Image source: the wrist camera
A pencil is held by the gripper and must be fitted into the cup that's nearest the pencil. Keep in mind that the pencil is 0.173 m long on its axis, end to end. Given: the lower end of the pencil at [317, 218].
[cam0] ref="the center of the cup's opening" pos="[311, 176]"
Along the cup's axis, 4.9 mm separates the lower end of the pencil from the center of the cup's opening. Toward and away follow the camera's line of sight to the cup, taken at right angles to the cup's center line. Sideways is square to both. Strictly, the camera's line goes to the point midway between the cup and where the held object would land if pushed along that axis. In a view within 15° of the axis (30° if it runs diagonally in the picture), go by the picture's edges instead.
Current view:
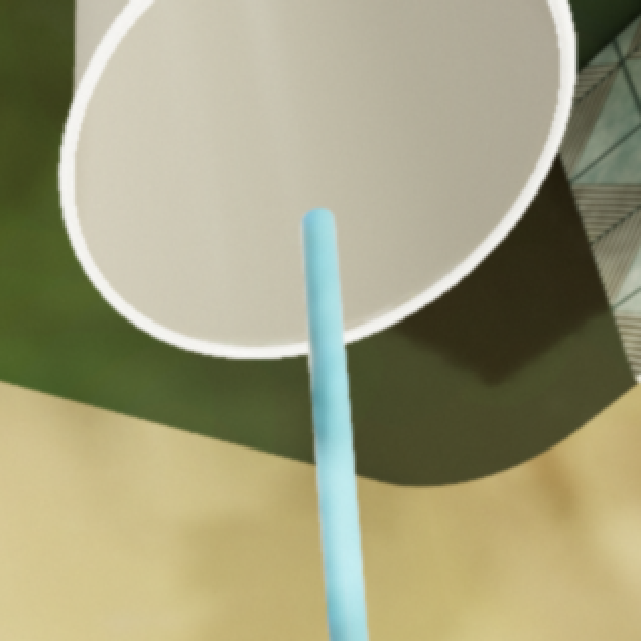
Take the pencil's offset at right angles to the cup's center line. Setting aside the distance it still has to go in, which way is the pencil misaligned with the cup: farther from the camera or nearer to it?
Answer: Farther
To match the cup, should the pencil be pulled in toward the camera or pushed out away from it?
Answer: Pulled in
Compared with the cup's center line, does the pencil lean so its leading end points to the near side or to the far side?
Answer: near side
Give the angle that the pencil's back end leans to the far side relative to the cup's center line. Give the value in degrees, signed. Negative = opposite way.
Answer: +2
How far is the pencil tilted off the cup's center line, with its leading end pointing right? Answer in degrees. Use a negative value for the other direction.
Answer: +7
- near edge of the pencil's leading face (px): [314, 205]
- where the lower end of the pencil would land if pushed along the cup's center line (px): [312, 200]
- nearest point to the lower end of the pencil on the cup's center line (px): [315, 195]
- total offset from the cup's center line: 6 mm
